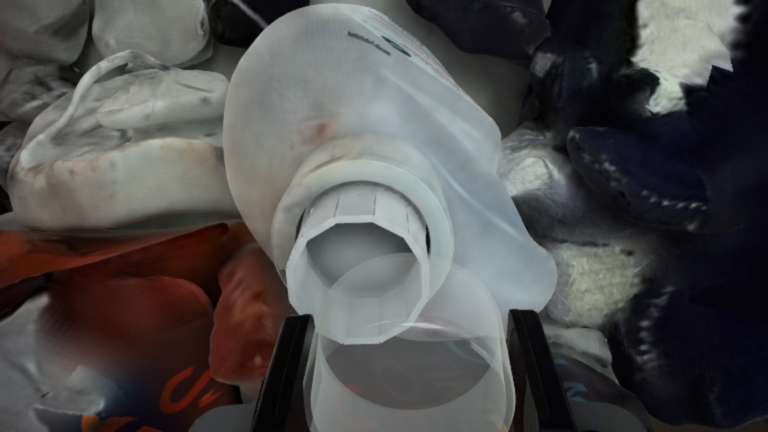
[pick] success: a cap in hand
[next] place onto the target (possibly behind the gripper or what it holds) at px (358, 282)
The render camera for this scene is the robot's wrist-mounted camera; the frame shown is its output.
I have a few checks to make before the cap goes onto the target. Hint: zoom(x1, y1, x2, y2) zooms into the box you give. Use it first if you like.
zoom(240, 52, 620, 432)
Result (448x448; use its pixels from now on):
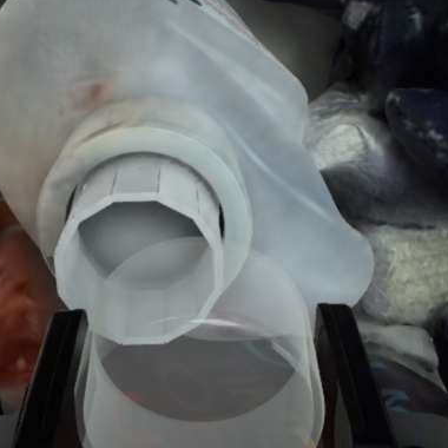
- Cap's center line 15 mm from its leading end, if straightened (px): [201, 379]
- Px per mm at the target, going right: 4.3
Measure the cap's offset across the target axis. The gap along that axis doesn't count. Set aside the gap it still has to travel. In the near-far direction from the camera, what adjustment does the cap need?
Move it nearer the camera.
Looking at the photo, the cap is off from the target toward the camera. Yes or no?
No
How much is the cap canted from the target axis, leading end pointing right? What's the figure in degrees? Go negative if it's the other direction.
+1
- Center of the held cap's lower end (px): [198, 336]
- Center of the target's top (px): [139, 272]
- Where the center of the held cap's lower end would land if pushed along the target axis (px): [196, 291]
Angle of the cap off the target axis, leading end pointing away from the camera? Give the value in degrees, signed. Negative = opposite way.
-2
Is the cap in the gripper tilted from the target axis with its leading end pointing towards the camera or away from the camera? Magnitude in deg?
2° towards
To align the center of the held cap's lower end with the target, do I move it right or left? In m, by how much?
0.013 m left
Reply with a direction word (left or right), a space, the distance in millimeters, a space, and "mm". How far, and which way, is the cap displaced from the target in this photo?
right 13 mm
